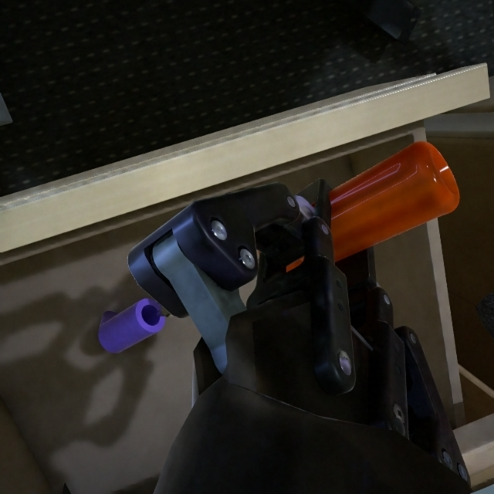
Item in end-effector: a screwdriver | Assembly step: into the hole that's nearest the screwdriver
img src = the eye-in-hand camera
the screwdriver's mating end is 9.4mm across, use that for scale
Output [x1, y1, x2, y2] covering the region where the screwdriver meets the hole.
[90, 260, 190, 360]
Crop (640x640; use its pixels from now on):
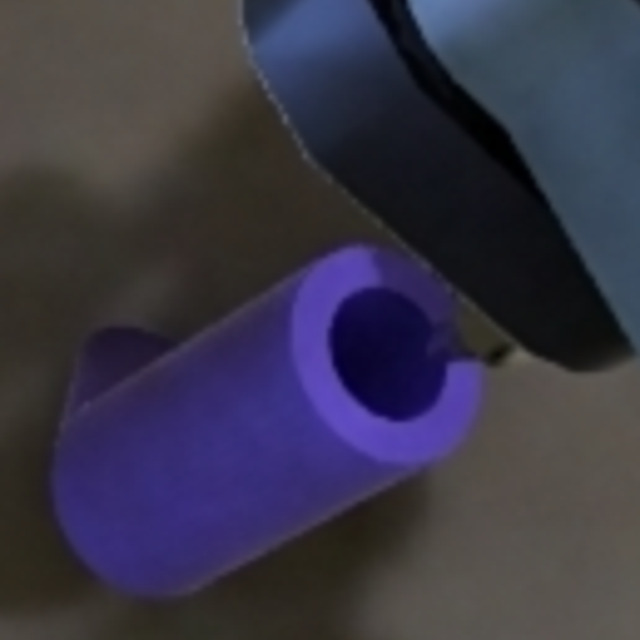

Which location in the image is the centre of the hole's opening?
(388, 353)

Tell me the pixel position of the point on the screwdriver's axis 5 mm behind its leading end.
(458, 342)

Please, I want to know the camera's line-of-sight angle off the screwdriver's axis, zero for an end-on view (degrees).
38 degrees

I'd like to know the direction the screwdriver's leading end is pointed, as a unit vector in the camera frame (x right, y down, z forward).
[-0.70, 0.38, 0.61]

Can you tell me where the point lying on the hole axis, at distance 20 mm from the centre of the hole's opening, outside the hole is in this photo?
(508, 283)

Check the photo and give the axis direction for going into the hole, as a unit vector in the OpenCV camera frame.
[-0.72, 0.43, 0.54]

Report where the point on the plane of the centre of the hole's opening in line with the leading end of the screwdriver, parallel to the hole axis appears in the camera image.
(369, 391)

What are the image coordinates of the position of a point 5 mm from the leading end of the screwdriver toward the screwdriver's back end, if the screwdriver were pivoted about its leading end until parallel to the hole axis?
(460, 339)

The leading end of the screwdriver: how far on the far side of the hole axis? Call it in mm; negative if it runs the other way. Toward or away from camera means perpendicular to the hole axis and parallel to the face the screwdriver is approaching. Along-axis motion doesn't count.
-4.7

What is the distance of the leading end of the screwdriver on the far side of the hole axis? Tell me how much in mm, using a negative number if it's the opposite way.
-4.7

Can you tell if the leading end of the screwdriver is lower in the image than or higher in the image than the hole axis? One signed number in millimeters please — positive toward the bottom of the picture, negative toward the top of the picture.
2.4

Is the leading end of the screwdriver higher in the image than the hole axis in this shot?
no

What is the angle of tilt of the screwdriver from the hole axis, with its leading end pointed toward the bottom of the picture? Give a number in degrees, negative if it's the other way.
-2

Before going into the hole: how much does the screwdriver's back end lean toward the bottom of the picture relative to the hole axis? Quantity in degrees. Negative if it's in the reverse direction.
2
